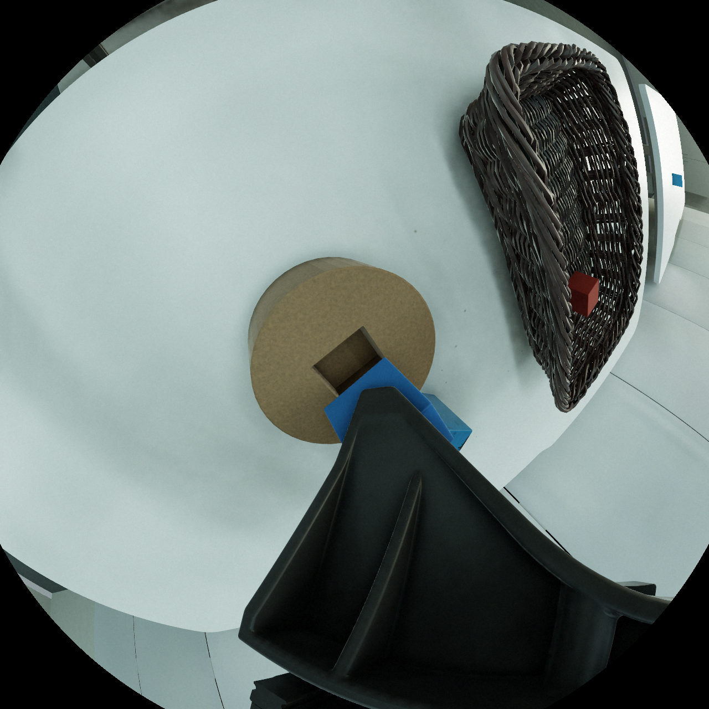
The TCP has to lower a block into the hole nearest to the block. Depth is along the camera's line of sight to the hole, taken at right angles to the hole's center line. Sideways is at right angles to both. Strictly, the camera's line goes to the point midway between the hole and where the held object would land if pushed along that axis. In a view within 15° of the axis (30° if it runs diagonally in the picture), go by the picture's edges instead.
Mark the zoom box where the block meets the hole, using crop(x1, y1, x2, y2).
crop(270, 290, 450, 470)
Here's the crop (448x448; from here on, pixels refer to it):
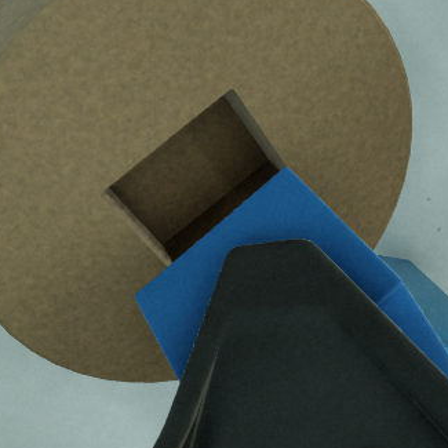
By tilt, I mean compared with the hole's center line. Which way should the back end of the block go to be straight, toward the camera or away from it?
Toward the camera, by 5°.
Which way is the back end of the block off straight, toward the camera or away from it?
Away from the camera, by 5°.
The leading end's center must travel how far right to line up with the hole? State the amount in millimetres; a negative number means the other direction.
+2.6
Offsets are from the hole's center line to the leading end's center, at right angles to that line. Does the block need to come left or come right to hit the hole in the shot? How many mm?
Right, 2.6 mm
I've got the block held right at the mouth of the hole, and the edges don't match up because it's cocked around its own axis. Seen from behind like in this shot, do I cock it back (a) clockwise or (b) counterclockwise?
a
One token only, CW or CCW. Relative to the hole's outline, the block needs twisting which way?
CW
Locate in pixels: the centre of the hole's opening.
(209, 194)
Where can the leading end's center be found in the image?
(255, 278)
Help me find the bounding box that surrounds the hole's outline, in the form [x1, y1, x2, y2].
[99, 87, 305, 288]
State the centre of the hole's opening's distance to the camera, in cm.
13.1 cm
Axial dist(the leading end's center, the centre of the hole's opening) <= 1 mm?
No
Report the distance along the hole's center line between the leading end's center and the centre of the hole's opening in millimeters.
26.5 mm
